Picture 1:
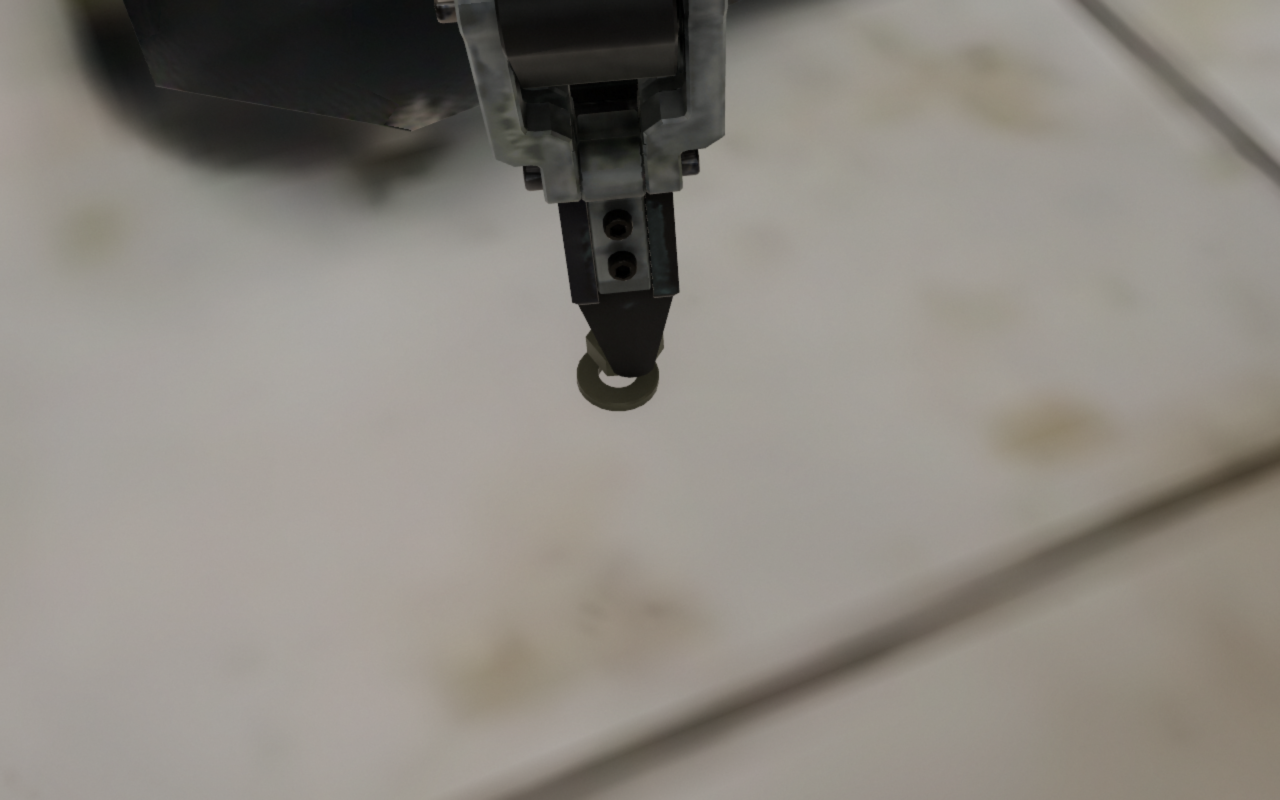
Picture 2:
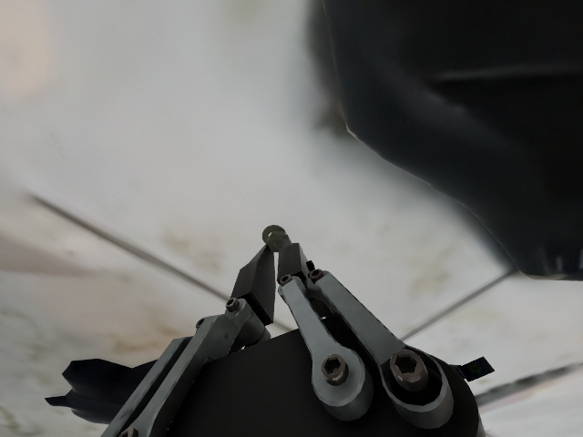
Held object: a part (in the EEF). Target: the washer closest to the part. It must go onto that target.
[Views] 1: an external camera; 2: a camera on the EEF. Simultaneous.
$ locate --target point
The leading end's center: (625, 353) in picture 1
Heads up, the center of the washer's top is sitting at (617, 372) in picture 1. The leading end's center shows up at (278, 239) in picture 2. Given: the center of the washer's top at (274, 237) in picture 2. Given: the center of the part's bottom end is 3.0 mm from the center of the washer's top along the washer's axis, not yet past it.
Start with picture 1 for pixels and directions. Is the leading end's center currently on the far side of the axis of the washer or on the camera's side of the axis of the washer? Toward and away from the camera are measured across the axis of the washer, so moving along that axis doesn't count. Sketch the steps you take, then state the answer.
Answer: Picture 1: leading end at (625, 353), washer at (617, 372)
Picture 2: leading end at (278, 239), washer at (274, 237)
Let g be the gap along the axis, d the offset away from picture 1's camera, and s the offset to the right in picture 1
s ≈ 1.5 mm
In picture 1 it looks 4.1 mm out along the axis: 0.63 g + 0.77 d = 4.1
In picture 2 it looks 1.7 mm out along the axis: 0.54 g - 0.39 d + 0.75 s = 1.7
Solving: g = 3.1 mm, d = 2.8 mm
Final answer: far side
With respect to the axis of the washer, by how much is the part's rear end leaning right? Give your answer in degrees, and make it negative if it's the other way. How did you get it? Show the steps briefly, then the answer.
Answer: Leading end at (625, 353)
10 mm back along its center line: (623, 320)
If it were straight, that would be at (627, 321)
The difference has a component of 4.0 px left
At about 4.87 px/mm, that's 4.0 / 4.87 = 0.8 mm
Its rear end leans asin(0.8 / 10) = 5° that way, so its leading end points right
Final answer: -5
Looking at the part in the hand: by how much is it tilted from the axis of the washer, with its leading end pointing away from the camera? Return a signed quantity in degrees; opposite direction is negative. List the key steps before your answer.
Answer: If it were straight, the part would be seen about 40° from end-on
It's seen about 43° from end-on
Its rear end leans 43 - 40 = 3° away from the camera, so its leading end points towards the camera
Final answer: -3
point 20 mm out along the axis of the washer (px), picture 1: (620, 308)
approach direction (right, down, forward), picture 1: [-0.04, 0.62, 0.78]
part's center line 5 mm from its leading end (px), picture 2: (278, 243)
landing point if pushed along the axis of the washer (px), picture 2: (278, 237)
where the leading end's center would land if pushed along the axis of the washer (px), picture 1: (625, 362)
